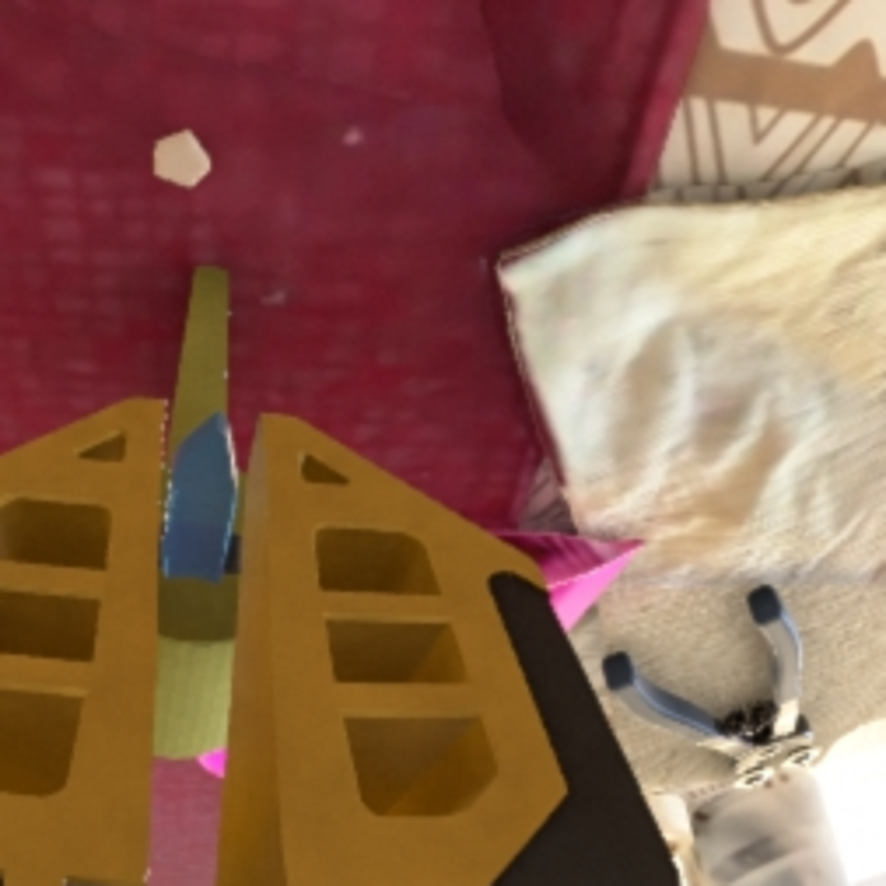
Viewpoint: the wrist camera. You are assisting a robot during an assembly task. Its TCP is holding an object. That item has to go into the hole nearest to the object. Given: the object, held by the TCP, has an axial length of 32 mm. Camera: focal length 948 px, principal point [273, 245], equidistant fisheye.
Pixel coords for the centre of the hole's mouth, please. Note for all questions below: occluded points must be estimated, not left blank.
[194, 545]
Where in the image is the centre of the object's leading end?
[192, 571]
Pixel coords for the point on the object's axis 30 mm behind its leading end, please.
[211, 432]
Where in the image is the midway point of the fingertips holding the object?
[208, 441]
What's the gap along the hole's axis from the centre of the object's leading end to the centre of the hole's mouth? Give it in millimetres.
6.7 mm
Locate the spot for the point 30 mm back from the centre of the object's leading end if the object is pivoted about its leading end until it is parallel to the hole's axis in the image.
[215, 427]
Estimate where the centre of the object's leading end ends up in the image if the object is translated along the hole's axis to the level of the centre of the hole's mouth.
[188, 597]
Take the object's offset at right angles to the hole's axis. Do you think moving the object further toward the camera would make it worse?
Yes
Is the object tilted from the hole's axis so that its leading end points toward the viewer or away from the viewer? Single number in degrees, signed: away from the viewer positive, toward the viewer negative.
2
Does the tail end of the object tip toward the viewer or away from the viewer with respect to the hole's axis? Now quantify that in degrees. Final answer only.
toward, 2°
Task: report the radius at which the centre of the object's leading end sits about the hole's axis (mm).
9.3 mm
